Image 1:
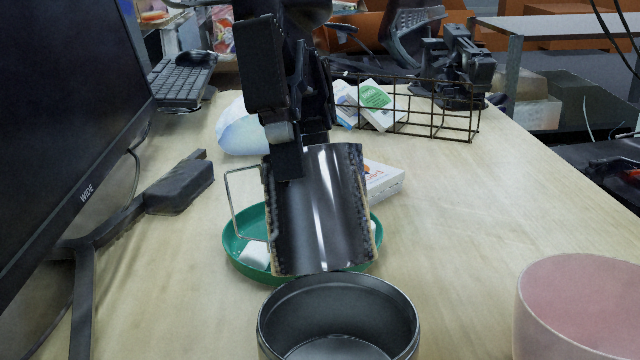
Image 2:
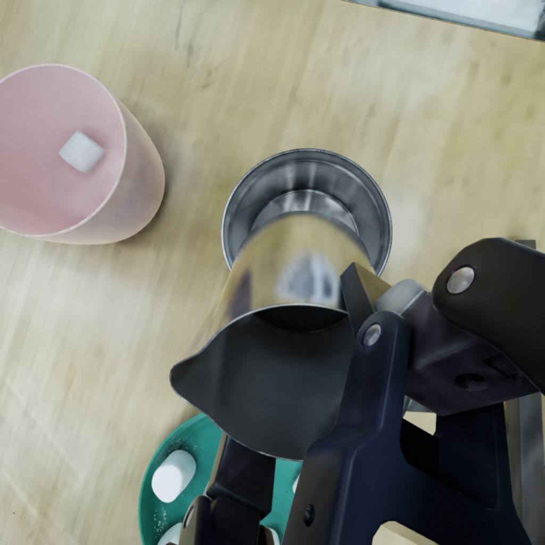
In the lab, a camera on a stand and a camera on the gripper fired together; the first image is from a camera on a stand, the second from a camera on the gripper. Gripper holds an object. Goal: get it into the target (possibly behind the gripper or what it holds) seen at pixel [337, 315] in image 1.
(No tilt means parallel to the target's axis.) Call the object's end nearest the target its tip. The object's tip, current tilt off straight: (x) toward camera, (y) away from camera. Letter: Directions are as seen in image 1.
x
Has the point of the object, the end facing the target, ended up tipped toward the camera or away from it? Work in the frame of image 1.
Toward the camera
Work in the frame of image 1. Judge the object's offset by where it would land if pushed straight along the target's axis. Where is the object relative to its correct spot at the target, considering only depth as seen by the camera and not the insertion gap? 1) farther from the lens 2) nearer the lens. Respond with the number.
1
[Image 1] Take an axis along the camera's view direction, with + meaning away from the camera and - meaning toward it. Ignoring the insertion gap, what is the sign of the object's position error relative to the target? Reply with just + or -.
+
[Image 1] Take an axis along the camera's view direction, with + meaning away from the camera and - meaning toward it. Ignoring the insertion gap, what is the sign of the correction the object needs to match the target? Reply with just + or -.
-
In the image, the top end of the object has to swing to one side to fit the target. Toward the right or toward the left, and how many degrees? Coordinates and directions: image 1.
Toward the right, 9°
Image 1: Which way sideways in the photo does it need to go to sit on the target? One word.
right
